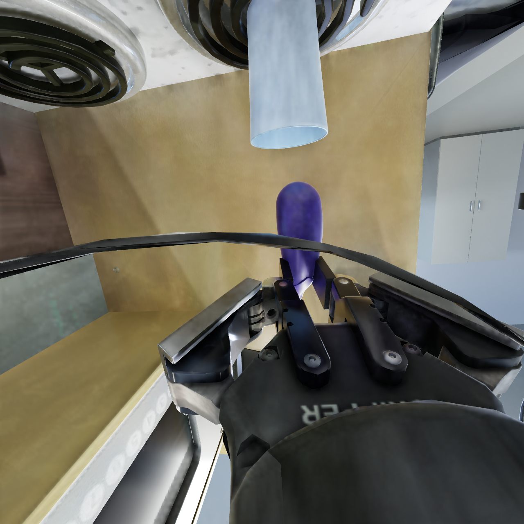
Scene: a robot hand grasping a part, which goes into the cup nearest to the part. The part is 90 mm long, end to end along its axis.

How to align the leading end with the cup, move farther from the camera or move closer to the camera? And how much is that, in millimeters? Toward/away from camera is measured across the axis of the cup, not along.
Can't tell exactly from this view: probably between 8.0 mm closer and 3.0 mm farther. A closer look or another angle would help.
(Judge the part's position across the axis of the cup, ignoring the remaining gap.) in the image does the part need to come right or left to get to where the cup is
left
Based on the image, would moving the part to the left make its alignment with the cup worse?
No
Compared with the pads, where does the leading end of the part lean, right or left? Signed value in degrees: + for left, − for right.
4
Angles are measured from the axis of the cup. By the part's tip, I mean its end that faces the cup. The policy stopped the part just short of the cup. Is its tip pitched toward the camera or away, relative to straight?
Its tip is pitched toward the camera.
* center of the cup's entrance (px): (288, 139)
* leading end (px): (296, 181)
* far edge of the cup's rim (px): (289, 147)
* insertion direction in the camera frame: [-0.09, -0.97, -0.23]
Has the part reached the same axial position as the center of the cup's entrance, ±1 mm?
no
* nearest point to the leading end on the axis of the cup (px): (291, 182)
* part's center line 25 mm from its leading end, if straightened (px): (298, 219)
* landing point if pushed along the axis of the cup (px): (294, 138)
